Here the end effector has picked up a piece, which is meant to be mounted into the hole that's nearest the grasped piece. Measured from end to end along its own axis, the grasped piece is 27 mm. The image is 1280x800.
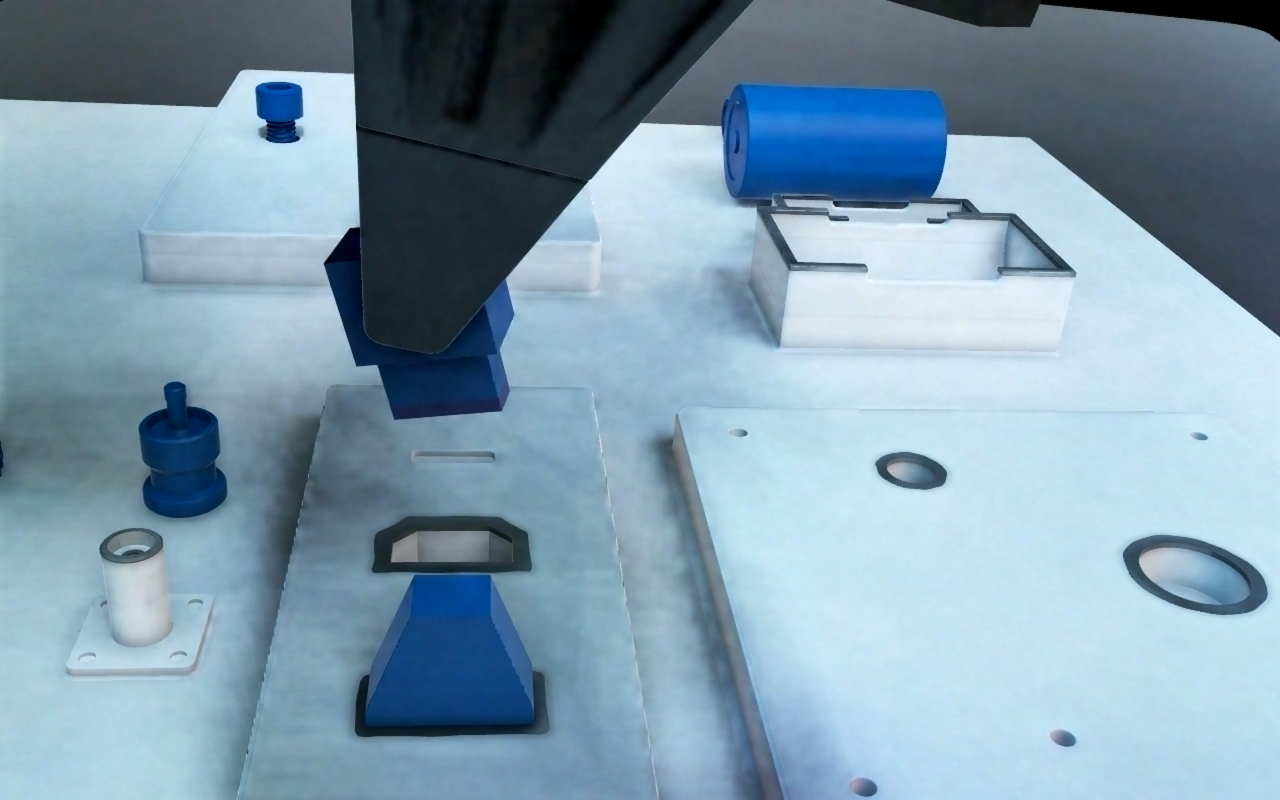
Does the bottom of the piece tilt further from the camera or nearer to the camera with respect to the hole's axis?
further
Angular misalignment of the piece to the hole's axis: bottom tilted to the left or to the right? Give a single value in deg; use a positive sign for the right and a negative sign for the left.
+14
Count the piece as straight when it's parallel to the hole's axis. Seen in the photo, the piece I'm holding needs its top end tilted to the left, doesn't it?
No
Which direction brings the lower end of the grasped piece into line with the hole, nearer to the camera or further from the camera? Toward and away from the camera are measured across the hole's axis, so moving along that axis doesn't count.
nearer
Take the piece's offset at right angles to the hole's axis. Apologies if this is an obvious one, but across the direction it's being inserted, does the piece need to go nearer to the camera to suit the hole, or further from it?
nearer
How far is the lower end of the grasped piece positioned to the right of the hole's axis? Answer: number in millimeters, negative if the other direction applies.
0.0
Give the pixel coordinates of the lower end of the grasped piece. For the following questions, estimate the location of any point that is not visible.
[453, 401]
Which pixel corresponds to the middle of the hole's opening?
[453, 543]
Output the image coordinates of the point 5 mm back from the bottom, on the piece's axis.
[445, 372]
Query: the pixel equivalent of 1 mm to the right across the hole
6.5
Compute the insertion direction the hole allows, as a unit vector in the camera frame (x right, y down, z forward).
[-0.07, 0.89, 0.46]
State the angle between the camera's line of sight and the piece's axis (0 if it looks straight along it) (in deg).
62
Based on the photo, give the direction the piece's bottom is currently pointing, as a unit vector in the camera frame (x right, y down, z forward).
[0.17, 0.85, 0.50]
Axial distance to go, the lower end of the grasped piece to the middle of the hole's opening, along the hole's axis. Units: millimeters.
23.8 mm
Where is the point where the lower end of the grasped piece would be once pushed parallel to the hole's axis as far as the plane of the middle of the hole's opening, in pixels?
[453, 536]
